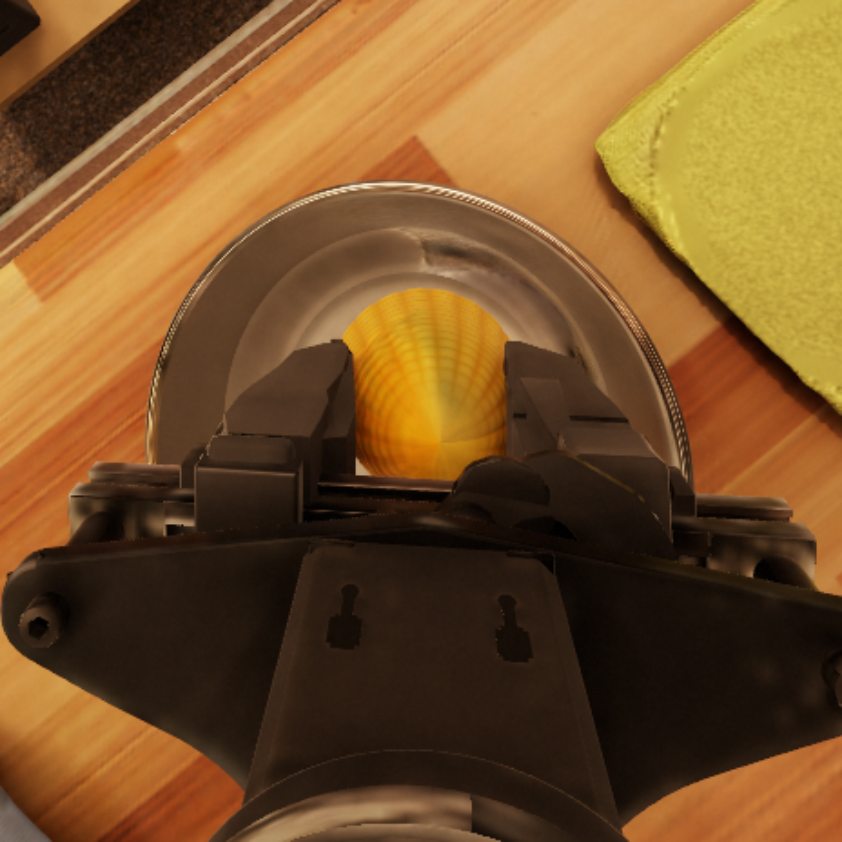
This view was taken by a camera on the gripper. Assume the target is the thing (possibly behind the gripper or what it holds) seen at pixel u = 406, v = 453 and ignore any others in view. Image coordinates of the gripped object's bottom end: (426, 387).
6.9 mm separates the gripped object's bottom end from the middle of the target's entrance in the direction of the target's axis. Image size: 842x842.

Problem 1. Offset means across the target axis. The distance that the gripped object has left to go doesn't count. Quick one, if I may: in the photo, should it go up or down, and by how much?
Down, 14.5 mm
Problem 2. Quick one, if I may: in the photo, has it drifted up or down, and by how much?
Up, 14.5 mm
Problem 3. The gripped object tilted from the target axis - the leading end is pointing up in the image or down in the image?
up
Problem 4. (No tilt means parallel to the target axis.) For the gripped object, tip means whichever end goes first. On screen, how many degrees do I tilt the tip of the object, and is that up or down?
3.2°, down
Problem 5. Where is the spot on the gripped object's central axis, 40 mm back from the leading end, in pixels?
(438, 440)
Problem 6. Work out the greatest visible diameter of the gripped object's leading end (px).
204 px
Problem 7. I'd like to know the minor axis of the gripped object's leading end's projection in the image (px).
193 px
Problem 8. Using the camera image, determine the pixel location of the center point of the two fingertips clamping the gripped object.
(427, 410)
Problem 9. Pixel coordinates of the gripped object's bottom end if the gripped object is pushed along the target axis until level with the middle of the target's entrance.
(427, 383)
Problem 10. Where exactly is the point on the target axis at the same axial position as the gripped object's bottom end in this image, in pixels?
(404, 461)
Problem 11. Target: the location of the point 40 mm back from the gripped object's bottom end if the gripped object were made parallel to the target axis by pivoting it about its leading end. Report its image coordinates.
(418, 425)
